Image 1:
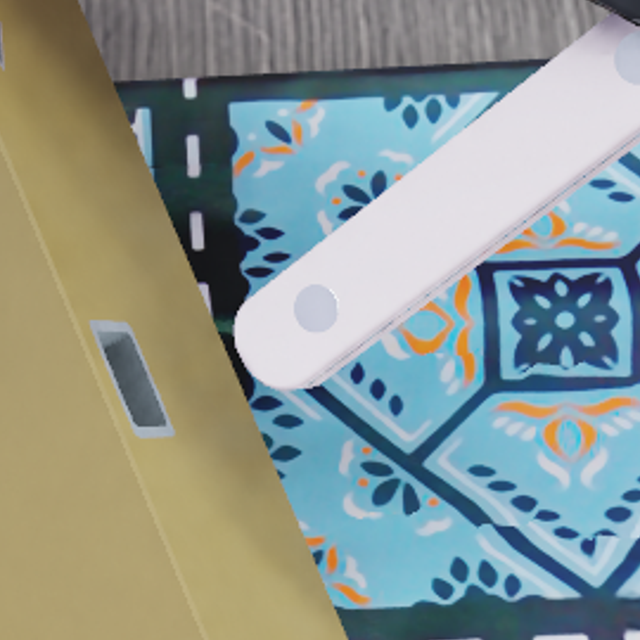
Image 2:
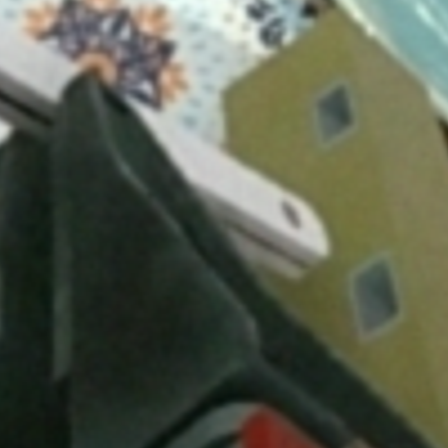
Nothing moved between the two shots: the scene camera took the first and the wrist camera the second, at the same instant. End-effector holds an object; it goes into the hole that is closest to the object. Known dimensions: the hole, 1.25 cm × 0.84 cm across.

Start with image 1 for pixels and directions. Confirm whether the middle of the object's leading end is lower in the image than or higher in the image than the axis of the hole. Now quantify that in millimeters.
5.3 mm lower

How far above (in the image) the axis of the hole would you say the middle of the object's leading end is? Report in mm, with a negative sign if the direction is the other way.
-5.3

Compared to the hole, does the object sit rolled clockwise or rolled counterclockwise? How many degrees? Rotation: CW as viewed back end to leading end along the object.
3 deg counterclockwise

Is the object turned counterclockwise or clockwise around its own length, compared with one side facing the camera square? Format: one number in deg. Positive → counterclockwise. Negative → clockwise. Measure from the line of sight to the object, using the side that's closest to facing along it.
-12

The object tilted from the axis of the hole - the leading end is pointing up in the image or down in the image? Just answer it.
Down

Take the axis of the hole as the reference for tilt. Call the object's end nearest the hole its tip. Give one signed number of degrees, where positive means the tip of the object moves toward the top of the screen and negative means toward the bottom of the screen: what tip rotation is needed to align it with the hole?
9

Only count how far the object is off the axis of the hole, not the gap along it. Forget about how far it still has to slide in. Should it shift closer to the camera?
Yes

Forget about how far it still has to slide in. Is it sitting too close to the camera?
No
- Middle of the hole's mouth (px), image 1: [132, 378]
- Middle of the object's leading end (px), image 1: [256, 364]
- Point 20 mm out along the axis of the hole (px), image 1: [270, 304]
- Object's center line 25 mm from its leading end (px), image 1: [420, 237]
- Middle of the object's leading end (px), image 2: [311, 247]
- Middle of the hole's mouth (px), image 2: [375, 295]
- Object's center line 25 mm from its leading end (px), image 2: [227, 199]
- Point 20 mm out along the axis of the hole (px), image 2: [308, 244]
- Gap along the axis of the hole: 14.1 mm
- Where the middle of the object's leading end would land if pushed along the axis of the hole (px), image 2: [357, 283]
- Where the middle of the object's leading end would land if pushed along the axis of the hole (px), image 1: [160, 414]
